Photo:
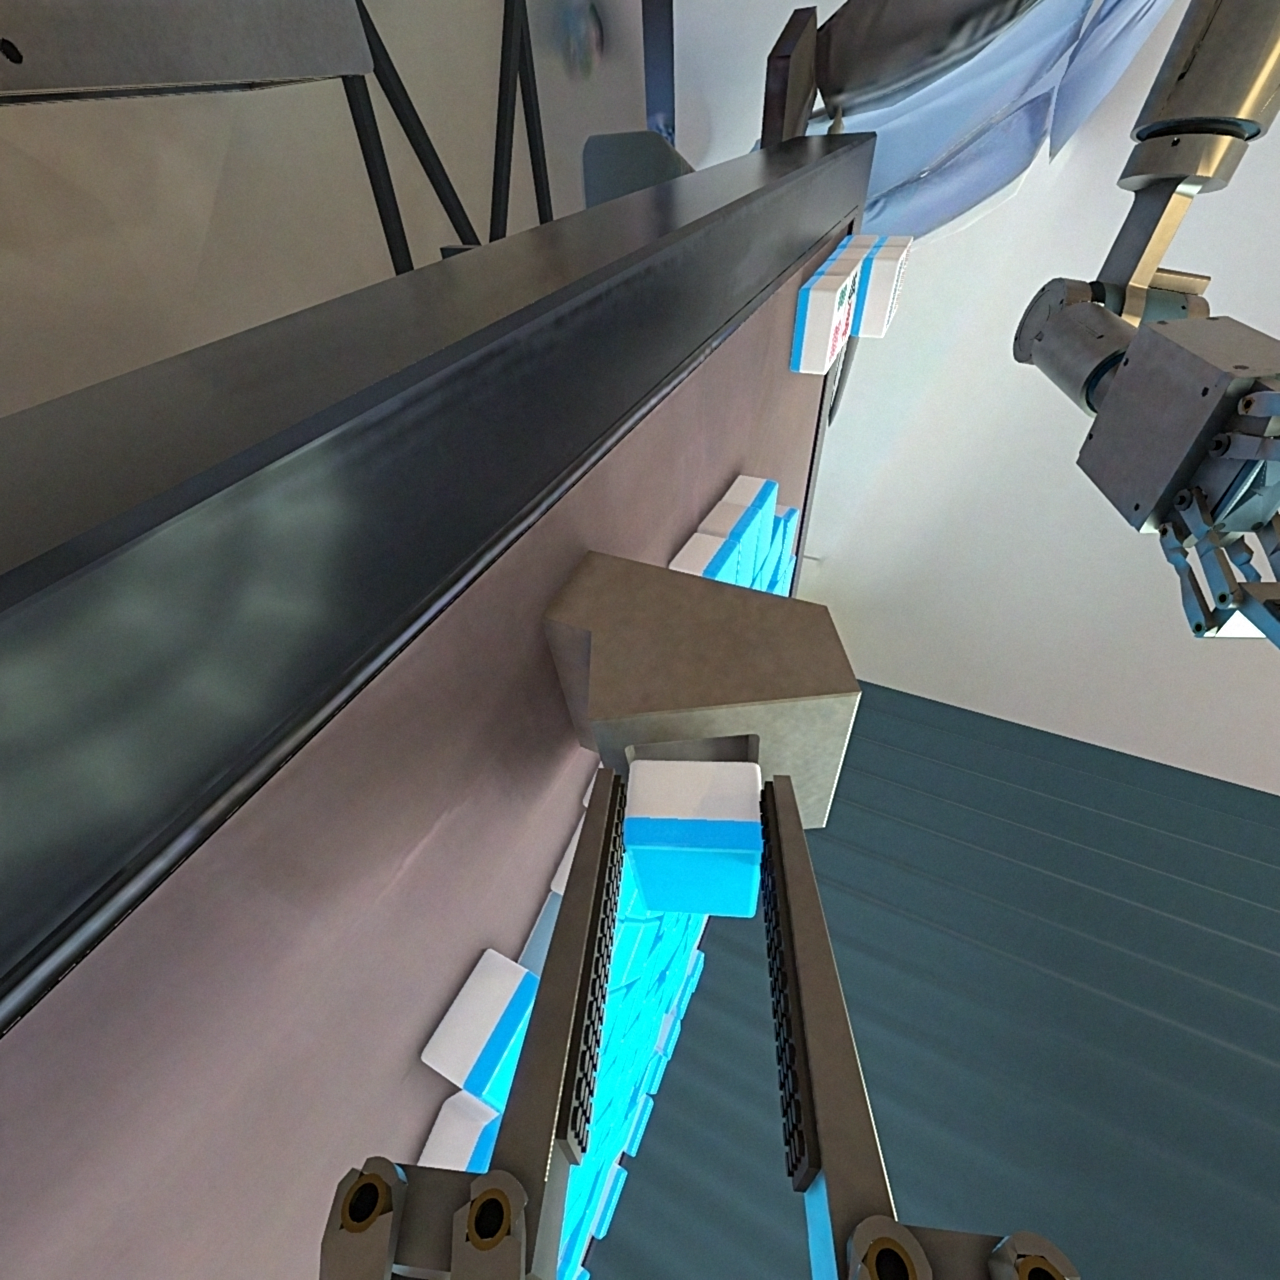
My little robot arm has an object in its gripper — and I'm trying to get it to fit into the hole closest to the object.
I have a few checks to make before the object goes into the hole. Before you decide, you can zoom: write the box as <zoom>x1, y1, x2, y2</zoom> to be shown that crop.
<zoom>570, 710, 830, 970</zoom>
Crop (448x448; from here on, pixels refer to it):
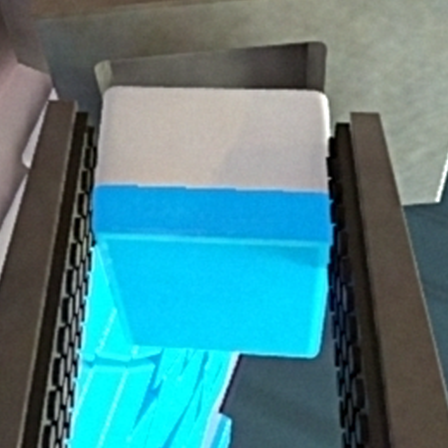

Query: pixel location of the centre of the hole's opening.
(216, 132)

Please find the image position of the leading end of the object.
(218, 161)

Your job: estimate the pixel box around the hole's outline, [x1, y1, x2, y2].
[92, 39, 327, 205]

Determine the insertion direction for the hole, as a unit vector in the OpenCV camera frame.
[-0.03, -0.71, 0.70]

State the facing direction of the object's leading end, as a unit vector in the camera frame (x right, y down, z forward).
[0.09, -0.72, 0.69]

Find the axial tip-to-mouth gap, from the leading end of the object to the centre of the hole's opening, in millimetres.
2.8 mm

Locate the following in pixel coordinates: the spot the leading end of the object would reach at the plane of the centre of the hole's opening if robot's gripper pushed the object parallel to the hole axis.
(216, 147)

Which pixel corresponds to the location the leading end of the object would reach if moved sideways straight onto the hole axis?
(218, 146)

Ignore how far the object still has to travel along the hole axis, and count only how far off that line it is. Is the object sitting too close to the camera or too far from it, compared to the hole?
Too far

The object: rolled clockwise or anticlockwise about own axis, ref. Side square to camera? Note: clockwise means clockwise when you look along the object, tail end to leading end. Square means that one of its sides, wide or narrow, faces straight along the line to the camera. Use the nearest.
Anticlockwise

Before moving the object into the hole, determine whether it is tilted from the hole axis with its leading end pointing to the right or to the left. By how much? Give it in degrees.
Right, 7°

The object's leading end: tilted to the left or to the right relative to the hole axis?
Right

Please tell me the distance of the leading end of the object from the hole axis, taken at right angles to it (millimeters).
5.7 mm
